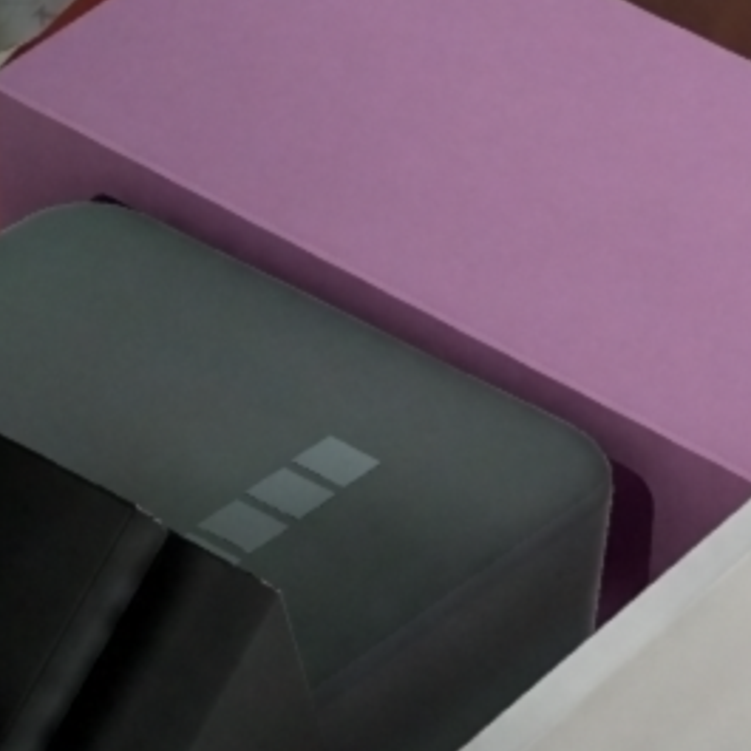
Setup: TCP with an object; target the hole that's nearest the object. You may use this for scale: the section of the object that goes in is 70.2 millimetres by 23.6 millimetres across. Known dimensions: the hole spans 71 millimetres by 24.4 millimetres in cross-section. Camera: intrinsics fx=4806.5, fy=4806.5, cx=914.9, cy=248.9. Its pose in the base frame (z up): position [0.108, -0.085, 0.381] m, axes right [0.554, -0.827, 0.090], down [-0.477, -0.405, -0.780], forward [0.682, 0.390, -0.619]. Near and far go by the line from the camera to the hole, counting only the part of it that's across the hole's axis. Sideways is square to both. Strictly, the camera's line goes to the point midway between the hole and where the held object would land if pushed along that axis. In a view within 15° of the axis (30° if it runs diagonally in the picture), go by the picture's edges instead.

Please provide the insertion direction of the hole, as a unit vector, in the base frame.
[1.00, 0.00, 0.00]
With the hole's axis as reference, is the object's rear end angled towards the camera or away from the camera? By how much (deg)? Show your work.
Leading end at (351, 406)
20 mm back along its center line: (221, 489)
If it were straight, that would be at (219, 510)
The difference has a component of 13.2 px towards the camera
At about 6.02 px/mm, that's 13.2 / 6.02 = 2.2 mm
Its rear end leans asin(2.2 / 20) = 6° that way, so its leading end points away from the camera
So: towards, 6 degrees
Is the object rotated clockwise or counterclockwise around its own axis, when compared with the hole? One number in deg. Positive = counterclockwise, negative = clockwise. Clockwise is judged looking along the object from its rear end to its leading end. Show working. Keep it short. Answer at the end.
Across its leading end, its midline runs from (110, 284) to (605, 534)
Matched to the hole, that would run from (110, 279) to (605, 540)
So it's rolled about 1° counterclockwise
So: 1
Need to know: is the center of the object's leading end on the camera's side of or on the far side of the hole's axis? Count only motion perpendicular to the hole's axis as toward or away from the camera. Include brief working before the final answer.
Leading end at (351, 406), hole at (361, 421)
Gap along the axis ≈ 1.7 mm
Pushed straight in, it lands at (362, 397)
Its miss has a component of 15.9 px towards the camera
Scale that way ≈ 6.07 px/mm
Offset = 15.9 / 6.07 = 2.6 mm
So: camera's side
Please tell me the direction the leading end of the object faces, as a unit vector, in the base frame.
[0.99, 0.01, -0.13]
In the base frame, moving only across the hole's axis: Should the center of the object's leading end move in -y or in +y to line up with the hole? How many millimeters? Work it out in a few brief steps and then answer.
Move down in the image ≈ 1.8 mm, along [0.00, -0.81, -0.58]
Move away from the camera ≈ 2.6 mm, along [0.00, 0.58, -0.81]
y: 1.8 × -0.81 + 2.6 × 0.58 = 0.0 mm
So: 0.0 mm
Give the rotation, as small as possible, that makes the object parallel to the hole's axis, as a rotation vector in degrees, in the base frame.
[0, -7, 0]
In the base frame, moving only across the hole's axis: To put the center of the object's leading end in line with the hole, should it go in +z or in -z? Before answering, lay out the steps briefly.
Move down in the image ≈ 1.8 mm, along [0.00, -0.81, -0.58]
Move away from the camera ≈ 2.6 mm, along [0.00, 0.58, -0.81]
z: 1.8 × -0.58 + 2.6 × -0.81 = -3.2 mm
So: -z
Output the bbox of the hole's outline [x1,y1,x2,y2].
[87, 182, 656, 667]
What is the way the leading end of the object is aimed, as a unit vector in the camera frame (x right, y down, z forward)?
[0.53, -0.37, 0.76]
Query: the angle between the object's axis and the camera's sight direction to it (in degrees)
47 degrees
